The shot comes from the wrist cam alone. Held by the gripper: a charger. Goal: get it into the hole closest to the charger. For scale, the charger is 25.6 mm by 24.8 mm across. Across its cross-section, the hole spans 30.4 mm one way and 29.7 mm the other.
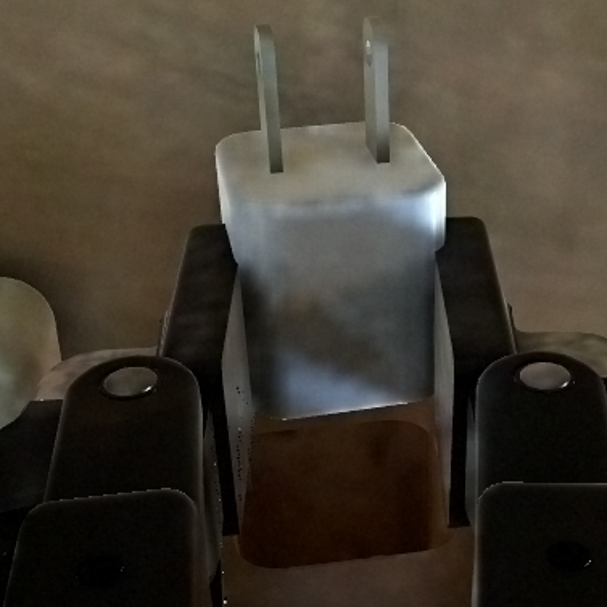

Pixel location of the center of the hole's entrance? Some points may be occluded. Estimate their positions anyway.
(339, 487)

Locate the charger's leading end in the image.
(335, 363)

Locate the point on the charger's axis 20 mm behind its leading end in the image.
(329, 222)

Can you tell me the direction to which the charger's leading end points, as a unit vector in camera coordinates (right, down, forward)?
[0.01, 0.86, 0.52]

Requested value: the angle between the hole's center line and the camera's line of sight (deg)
52°

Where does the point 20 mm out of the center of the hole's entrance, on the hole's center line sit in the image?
(334, 364)

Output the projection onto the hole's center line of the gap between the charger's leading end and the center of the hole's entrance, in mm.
19 mm

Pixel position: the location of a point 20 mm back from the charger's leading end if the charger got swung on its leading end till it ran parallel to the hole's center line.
(329, 223)

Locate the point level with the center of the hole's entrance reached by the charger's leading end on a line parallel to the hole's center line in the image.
(340, 476)

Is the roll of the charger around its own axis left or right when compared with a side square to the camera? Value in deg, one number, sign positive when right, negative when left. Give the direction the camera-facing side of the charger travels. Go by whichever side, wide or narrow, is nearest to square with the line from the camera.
+9

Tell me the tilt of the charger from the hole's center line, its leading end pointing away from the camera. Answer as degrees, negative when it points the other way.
-1

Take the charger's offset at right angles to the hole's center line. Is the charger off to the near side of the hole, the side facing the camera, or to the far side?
far

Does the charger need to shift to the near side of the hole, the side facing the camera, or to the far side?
near

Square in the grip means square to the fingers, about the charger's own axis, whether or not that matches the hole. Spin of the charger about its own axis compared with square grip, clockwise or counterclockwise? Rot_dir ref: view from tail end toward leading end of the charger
counterclockwise

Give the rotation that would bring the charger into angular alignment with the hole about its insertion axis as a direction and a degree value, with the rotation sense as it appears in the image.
clockwise 4 deg
